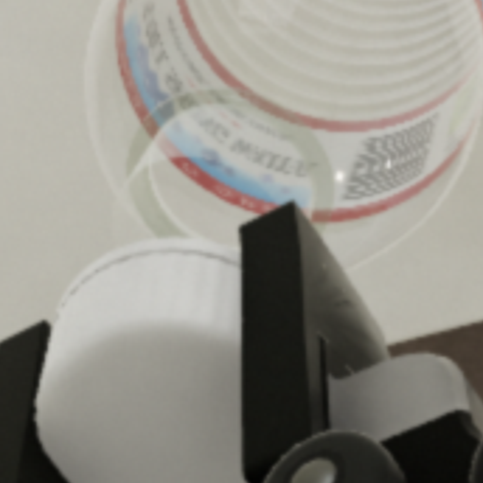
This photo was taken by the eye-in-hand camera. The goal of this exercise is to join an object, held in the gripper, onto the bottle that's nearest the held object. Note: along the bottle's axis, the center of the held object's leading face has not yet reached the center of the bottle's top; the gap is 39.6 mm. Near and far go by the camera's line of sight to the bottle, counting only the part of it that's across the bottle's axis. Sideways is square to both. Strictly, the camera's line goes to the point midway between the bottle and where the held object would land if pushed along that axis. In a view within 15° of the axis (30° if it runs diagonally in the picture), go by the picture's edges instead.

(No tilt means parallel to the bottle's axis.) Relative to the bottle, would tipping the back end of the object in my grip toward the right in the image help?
No

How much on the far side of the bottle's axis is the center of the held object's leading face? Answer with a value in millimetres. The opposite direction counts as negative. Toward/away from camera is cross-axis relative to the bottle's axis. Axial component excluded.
-4.8

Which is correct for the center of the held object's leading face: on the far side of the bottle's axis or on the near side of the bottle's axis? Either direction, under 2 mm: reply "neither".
near side

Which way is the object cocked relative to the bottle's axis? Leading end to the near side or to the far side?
far side

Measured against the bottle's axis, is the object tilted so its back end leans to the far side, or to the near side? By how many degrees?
near side, 7 degrees

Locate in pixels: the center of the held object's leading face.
(179, 346)

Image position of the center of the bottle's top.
(227, 186)

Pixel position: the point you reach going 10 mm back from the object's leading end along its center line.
(172, 403)

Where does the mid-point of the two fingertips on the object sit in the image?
(194, 338)

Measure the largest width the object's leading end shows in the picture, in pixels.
255 px

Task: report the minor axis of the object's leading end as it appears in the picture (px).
207 px

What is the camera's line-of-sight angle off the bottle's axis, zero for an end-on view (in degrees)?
34 degrees

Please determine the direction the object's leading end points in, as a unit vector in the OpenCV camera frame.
[0.06, -0.44, 0.90]

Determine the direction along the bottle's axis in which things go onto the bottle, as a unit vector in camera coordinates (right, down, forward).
[0.28, -0.45, 0.85]

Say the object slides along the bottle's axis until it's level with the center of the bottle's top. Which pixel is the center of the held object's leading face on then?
(263, 172)

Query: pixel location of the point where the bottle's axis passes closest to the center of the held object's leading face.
(136, 360)

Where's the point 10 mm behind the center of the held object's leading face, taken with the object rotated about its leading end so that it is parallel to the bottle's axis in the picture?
(151, 403)
